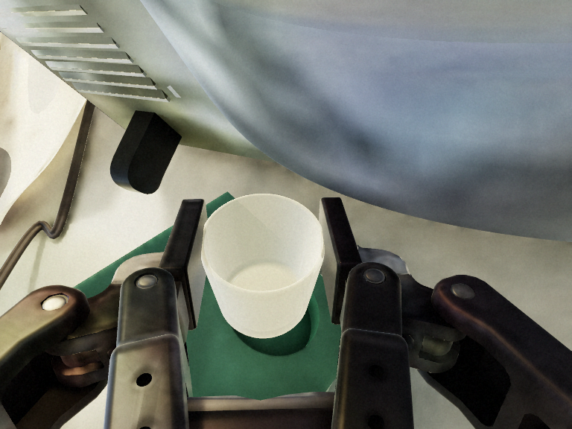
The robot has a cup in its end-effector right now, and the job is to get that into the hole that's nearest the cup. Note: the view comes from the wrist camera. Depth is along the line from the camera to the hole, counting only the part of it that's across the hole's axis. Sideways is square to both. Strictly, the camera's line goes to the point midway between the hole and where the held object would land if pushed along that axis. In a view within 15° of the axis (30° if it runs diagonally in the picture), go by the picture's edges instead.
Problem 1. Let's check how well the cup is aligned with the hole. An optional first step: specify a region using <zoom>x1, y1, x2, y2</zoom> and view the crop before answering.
<zoom>130, 180, 340, 390</zoom>
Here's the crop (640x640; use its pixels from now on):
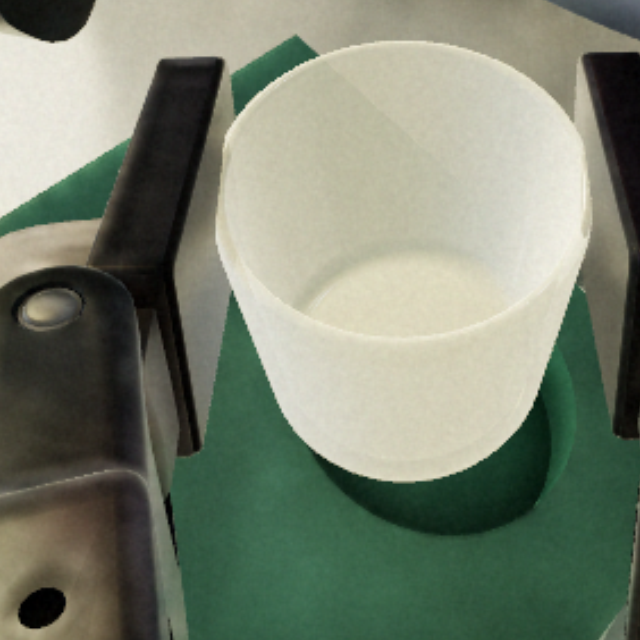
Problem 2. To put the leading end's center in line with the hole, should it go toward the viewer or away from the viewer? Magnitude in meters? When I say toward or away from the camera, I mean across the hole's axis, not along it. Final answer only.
Away, 0.0028 m
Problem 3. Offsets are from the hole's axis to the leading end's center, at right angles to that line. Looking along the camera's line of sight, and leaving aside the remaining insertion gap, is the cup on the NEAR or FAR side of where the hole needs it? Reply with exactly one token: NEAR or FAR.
NEAR
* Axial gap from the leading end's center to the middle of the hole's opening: 0.0072 m
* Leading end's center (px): (407, 360)
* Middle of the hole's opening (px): (438, 389)
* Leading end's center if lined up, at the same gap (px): (452, 364)
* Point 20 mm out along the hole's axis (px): (482, 316)
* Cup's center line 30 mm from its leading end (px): (404, 225)
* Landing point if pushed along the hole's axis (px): (393, 385)
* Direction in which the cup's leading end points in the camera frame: [-0.03, 0.64, 0.77]
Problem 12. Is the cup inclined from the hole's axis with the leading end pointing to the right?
Yes
